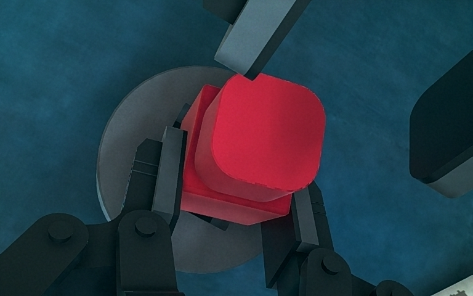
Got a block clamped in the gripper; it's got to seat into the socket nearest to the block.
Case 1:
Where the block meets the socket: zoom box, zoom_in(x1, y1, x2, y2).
zoom_in(160, 66, 390, 296)
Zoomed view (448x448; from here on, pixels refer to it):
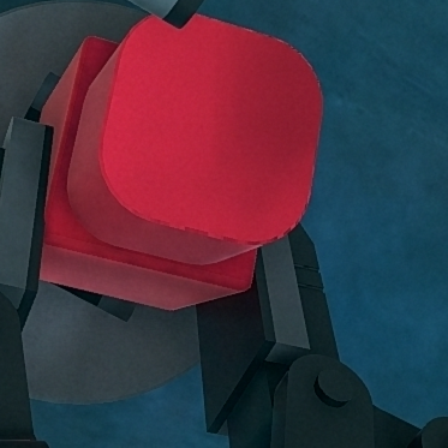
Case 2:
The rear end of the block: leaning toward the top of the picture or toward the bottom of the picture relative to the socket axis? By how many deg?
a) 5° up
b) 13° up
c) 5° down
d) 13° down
a
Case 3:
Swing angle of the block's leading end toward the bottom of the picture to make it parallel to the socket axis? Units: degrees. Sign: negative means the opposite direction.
-5
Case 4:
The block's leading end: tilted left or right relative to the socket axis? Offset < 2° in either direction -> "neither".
neither
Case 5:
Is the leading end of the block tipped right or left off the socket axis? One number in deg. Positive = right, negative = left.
0
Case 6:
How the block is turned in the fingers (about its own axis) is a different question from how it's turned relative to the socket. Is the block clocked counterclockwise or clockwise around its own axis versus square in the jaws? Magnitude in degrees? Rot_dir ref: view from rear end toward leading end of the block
1° clockwise
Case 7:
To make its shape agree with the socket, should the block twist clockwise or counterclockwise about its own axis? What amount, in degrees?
14° clockwise
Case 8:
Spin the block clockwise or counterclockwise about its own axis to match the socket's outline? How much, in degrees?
14° clockwise
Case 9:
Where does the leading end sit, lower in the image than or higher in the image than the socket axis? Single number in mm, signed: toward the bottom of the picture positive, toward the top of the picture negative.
2.4
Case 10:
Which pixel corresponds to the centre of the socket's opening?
(88, 196)
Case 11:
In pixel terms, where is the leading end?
(109, 206)
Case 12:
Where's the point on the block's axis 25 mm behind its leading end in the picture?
(146, 178)
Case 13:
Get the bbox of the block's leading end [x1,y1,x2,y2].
[3, 102, 205, 312]
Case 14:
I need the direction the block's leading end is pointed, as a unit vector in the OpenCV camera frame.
[-0.27, 0.22, 0.94]
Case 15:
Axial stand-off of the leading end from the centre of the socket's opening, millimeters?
Unclear when looking along the axis: about 0 to 19 mm. A look from the side would settle it.
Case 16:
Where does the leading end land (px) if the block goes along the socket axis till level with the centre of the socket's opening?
(101, 209)
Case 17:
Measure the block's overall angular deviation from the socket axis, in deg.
5
